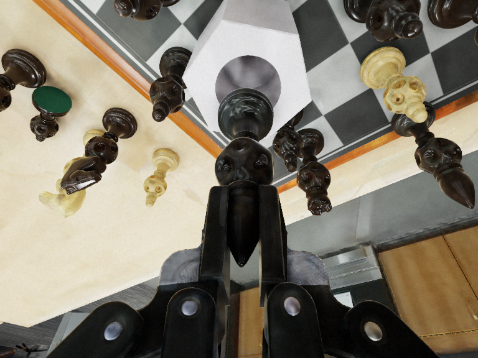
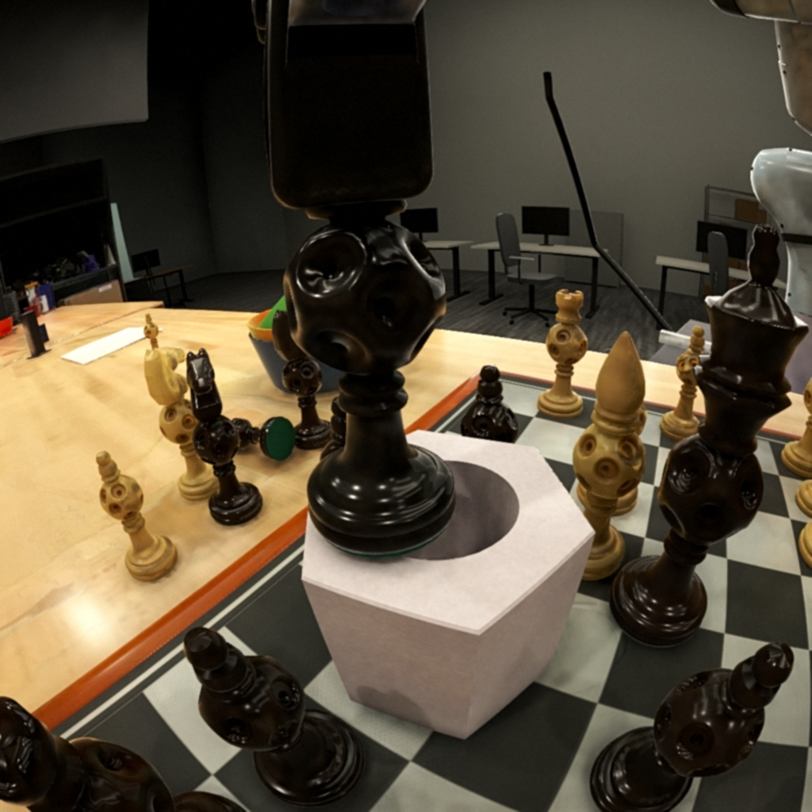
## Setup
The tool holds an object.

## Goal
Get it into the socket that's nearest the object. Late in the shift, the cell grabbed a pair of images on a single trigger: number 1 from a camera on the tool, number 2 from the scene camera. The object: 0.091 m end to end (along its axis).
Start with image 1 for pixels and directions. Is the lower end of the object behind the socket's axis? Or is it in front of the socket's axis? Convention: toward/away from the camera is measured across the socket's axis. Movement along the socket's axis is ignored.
Behind
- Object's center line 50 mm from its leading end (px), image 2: [362, 270]
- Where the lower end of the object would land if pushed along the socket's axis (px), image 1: [246, 111]
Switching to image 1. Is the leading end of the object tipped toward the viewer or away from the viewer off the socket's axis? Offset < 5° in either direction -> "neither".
neither
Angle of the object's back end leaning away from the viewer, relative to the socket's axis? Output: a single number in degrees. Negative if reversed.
-0.9
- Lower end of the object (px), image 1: [246, 113]
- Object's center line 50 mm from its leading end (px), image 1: [244, 176]
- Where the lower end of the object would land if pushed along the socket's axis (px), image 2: [384, 514]
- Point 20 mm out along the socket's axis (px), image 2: [438, 427]
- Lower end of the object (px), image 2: [383, 506]
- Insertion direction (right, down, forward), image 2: [0.07, 0.89, 0.44]
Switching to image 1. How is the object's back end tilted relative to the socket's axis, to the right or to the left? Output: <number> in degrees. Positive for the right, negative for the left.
+0.8
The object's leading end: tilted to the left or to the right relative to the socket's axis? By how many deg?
Left, 0.8°
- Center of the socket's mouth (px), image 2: [440, 503]
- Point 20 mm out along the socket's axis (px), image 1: [247, 110]
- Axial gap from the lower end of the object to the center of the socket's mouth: 2.5 mm
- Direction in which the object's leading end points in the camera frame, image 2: [0.05, 0.89, 0.45]
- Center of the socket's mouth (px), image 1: [248, 90]
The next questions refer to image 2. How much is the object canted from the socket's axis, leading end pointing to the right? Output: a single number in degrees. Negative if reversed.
-1.0
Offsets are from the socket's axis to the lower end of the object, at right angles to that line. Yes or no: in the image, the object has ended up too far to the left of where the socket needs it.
Yes
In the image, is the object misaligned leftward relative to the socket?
Yes
